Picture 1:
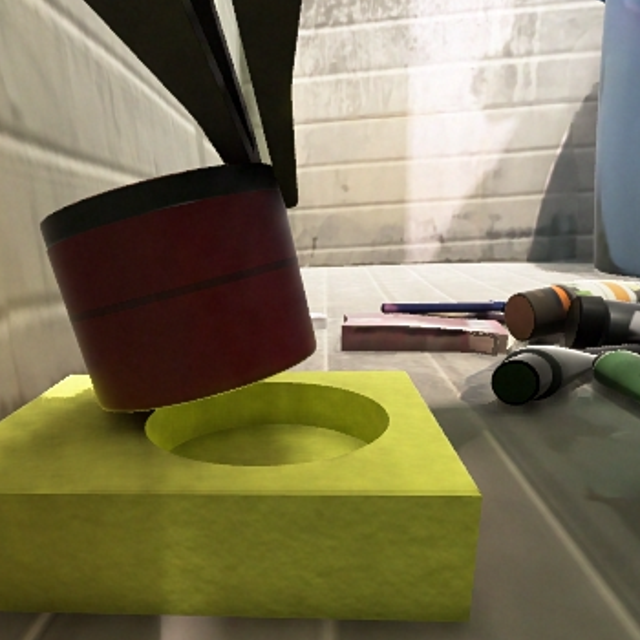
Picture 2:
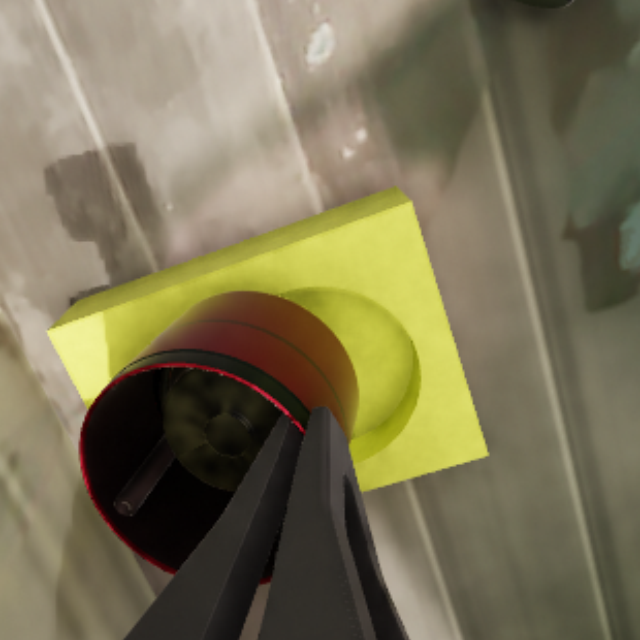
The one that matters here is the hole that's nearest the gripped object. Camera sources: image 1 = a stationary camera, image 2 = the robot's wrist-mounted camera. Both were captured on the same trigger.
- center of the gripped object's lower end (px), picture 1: (210, 375)
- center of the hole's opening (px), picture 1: (267, 415)
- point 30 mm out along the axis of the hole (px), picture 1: (263, 309)
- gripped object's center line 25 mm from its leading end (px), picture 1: (186, 291)
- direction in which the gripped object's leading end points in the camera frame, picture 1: [0.24, 0.94, 0.26]
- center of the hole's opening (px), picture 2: (318, 383)
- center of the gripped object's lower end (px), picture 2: (256, 386)
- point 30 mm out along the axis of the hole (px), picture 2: (321, 430)
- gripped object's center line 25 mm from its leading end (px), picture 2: (231, 427)
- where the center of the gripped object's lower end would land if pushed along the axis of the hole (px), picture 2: (258, 373)
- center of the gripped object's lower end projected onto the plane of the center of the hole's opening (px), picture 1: (212, 404)
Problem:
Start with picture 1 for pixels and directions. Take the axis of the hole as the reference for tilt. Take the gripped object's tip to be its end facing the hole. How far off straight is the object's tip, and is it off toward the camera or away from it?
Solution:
5°, toward the camera
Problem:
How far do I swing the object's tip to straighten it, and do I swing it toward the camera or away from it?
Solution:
5°, away from the camera
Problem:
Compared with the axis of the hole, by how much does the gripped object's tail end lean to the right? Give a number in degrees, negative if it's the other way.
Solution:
-12
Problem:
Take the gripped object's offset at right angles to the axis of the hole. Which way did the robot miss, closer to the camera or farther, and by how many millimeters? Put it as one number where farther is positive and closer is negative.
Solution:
+12.5 mm
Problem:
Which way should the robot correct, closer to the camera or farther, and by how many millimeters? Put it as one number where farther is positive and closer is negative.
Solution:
-12.5 mm
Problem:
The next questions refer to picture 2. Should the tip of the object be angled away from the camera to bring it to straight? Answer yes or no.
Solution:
yes
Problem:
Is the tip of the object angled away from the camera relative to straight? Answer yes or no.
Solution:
no
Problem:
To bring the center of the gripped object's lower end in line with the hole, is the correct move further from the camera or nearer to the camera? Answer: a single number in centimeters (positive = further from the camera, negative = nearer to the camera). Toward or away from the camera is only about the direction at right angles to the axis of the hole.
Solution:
0.28
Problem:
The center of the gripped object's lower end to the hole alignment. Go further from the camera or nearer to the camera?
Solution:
further
